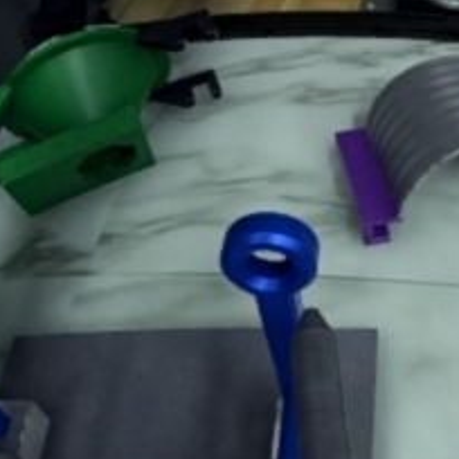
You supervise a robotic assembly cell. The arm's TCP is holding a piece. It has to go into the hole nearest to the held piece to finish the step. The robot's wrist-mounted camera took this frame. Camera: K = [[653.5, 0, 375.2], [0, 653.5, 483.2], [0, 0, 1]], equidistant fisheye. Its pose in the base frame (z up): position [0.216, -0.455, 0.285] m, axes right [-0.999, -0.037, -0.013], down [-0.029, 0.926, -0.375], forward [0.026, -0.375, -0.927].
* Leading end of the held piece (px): x=310, y=311
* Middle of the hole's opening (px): x=267, y=271
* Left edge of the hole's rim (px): x=238, y=268
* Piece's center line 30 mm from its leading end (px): x=320, y=414
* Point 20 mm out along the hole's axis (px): x=257, y=328
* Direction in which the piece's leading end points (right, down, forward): [-0.13, -0.93, 0.35]
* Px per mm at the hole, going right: 3.5
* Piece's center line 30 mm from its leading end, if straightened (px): x=299, y=414
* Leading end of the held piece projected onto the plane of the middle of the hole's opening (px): x=316, y=258
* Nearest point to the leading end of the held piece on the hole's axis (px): x=258, y=323
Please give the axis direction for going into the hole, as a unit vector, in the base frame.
[0.00, -1.00, 0.00]
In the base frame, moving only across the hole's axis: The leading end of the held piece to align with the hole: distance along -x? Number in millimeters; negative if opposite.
-14.5
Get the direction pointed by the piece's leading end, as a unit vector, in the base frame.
[0.16, -0.99, 0.02]
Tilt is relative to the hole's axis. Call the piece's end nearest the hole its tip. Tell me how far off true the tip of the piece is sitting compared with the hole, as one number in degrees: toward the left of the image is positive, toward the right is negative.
9°
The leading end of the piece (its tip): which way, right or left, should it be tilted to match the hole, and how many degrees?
Right, 9°
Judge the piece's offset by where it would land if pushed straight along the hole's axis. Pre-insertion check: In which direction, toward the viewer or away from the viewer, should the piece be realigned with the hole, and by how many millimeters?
Away from the viewer, 8.1 mm
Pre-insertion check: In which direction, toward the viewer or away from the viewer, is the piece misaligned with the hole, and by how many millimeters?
Toward the viewer, 8.1 mm
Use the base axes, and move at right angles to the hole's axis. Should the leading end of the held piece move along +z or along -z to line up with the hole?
-z
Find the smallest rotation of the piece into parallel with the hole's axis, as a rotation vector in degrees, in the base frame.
[1, 0, -9]
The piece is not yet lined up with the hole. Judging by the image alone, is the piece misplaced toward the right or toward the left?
Toward the right
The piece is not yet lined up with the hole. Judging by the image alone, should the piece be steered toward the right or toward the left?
Toward the left
